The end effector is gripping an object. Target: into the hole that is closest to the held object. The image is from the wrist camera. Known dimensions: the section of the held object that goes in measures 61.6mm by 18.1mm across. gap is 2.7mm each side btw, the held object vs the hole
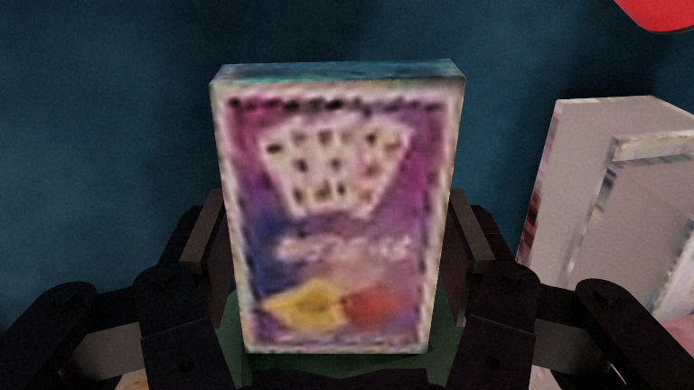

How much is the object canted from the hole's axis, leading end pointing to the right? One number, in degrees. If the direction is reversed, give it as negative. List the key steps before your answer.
Leading end at (337, 335)
50 mm back along its center line: (337, 216)
If it were straight, that would be at (317, 223)
The difference has a component of 21.6 px to the right
At about 3.37 px/mm, that's 21.6 / 3.37 = 6.4 mm
Its tail end leans asin(6.4 / 50) = 7° that way, so its leading end points to the left
So: -7

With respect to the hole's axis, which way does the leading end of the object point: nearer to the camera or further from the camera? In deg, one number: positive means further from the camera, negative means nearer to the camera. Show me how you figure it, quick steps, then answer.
Leading end at (337, 335)
50 mm back along its center line: (337, 216)
If it were straight, that would be at (317, 223)
The difference has a component of 5.1 px further from the camera
At about 2.0 px/mm, that's 5.1 / 2.0 = 2.6 mm
Its tail end leans asin(2.6 / 50) = 3° that way, so its leading end points nearer to the camera
So: -3

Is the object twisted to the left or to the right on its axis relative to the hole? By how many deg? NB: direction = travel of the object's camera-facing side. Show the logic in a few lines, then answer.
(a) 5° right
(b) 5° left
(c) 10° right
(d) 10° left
Across its leading end, its midline runs from (250, 336) to (423, 334)
Matched to the hole, that would run from (249, 348) to (419, 324)
So it's rolled about 10° to the left
So: d

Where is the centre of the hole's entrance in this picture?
(334, 346)

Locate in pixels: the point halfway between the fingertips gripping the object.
(337, 217)

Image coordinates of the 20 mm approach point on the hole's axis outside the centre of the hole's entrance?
(327, 307)

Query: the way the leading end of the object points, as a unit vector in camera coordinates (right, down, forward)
[-0.01, 0.87, 0.50]

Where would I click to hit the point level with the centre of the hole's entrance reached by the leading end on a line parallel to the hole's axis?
(339, 345)
